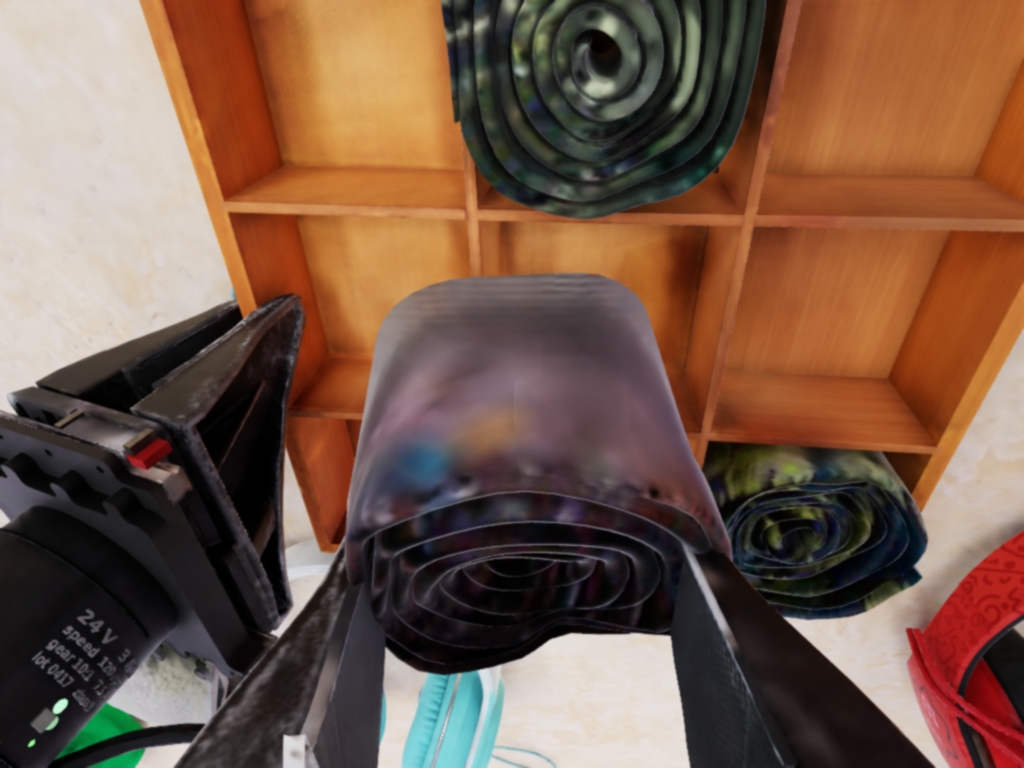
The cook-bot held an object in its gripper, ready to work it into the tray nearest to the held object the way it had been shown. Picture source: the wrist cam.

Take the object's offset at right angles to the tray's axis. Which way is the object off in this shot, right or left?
It's off to the left.
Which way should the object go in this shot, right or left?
It should go right.
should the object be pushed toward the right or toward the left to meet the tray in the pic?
toward the right
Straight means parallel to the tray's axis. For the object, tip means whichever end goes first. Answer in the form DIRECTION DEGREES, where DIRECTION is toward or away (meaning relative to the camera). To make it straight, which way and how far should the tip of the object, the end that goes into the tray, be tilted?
away 11
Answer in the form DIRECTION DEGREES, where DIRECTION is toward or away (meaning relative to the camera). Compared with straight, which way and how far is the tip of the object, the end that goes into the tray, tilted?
toward 11
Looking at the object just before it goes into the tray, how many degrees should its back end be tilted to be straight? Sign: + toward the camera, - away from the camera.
+11°
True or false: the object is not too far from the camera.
False
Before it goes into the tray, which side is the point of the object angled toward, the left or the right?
It's angled toward the left.
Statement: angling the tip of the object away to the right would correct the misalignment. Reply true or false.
true
